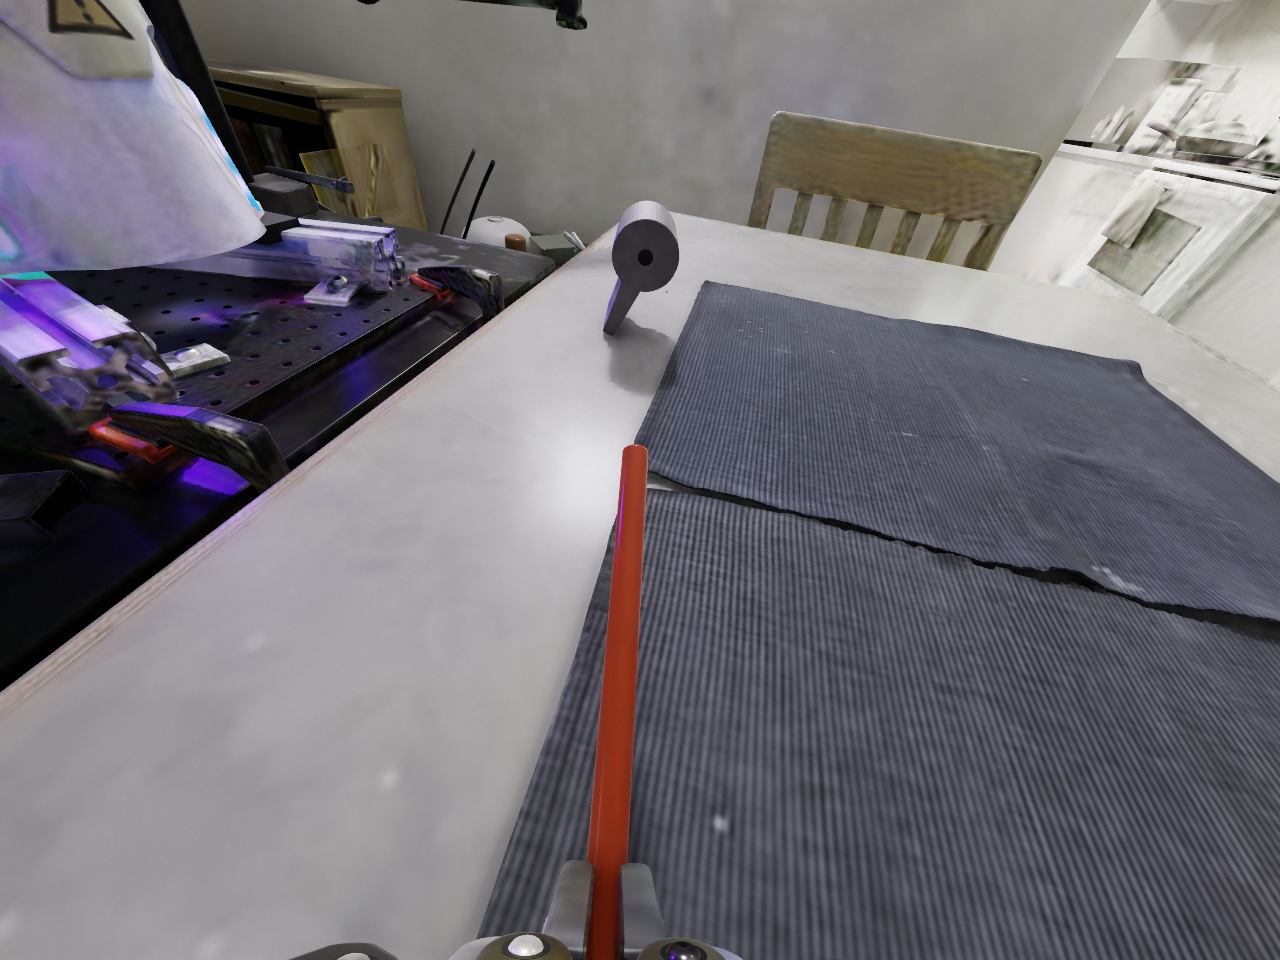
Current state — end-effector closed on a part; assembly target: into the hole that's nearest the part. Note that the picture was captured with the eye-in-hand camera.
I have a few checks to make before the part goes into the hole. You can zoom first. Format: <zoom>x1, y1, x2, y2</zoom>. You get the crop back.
<zoom>420, 60, 880, 520</zoom>
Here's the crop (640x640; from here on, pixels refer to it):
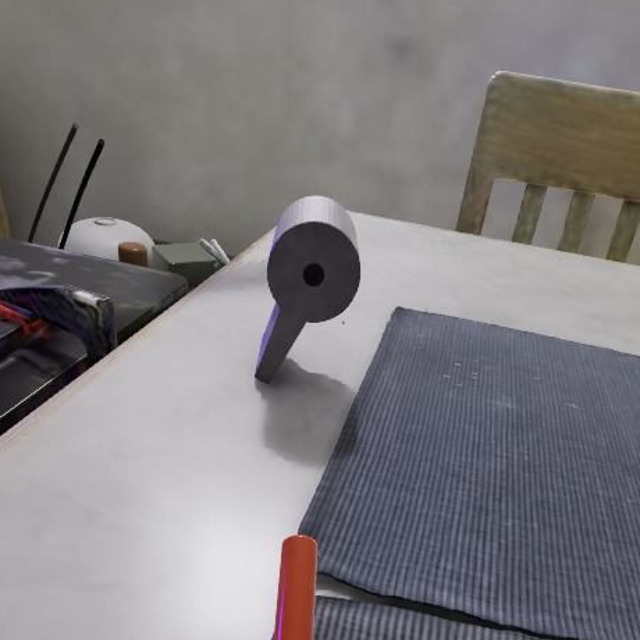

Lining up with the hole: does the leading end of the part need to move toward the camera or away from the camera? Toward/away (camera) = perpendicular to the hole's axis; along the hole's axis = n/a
away

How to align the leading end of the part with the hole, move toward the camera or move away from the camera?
away

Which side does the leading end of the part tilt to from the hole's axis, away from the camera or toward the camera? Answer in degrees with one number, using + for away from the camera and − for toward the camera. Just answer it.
-17

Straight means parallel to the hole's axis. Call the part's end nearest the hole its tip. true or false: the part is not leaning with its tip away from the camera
true

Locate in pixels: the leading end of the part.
(299, 544)

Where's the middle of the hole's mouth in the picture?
(313, 275)

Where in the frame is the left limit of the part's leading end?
(281, 543)

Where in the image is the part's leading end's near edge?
(300, 534)

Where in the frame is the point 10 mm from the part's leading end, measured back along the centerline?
(297, 581)

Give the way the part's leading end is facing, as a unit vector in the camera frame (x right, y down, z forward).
[0.05, -0.86, 0.50]

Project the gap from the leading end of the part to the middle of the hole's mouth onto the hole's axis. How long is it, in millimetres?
228.5 mm

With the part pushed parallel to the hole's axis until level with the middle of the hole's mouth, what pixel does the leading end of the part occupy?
(314, 261)

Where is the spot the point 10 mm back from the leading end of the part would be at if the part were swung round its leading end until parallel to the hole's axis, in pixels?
(298, 573)
